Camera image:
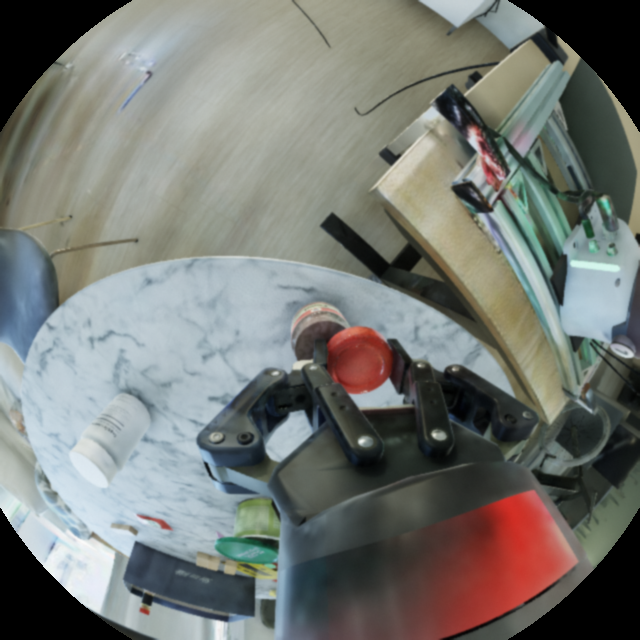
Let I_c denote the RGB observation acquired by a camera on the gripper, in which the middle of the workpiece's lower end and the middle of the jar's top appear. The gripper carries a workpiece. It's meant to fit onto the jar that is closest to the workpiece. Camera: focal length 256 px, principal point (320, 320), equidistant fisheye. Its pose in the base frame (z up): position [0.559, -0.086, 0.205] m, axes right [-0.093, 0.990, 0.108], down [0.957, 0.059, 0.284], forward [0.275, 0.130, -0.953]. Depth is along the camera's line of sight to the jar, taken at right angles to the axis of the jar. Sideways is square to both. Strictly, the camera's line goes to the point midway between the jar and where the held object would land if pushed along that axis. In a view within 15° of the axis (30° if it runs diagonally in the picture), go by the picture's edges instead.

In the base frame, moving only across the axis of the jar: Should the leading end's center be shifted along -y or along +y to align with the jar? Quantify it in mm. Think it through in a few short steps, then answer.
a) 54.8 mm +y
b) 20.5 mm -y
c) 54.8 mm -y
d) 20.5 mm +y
Move right ≈ -17.4 mm, along [-0.49, 0.87, 0.00]
Move to the far side ≈ -11.0 mm, along [0.87, 0.49, 0.00]
y: -17.4 × 0.87 + -11.0 × 0.49 = -20.5 mm
Answer: b
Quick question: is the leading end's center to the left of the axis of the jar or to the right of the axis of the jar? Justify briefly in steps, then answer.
Leading end at (357, 356), jar at (324, 349)
Gap along the axis ≈ 7.3 mm
Pushed straight on, it lands at (354, 352)
Its miss has a component of 26.0 px right
Scale that way ≈ 1.49 px/mm
Offset = 26.0 / 1.49 = 17.4 mm
Answer: right
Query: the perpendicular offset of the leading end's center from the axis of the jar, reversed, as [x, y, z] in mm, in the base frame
[-1.1, -20.6, 0.0]
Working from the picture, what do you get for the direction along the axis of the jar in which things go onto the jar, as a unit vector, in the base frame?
[0.00, 0.00, -1.00]
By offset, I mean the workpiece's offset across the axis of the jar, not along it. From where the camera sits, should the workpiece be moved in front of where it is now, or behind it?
in front
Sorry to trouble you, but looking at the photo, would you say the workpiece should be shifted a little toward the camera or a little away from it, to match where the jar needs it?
toward
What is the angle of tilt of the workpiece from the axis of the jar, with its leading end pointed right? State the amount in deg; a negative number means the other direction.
8
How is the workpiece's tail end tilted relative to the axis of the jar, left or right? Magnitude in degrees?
left, 8°
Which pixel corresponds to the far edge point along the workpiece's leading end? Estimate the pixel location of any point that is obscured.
(367, 381)
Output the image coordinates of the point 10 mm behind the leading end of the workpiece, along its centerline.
(359, 364)
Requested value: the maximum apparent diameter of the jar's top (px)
60 px
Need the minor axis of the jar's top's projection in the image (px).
54 px
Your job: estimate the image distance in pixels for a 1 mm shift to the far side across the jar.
1.4
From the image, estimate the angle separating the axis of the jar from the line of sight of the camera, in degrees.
24°
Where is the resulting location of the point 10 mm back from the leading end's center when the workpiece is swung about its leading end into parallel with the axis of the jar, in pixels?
(360, 363)
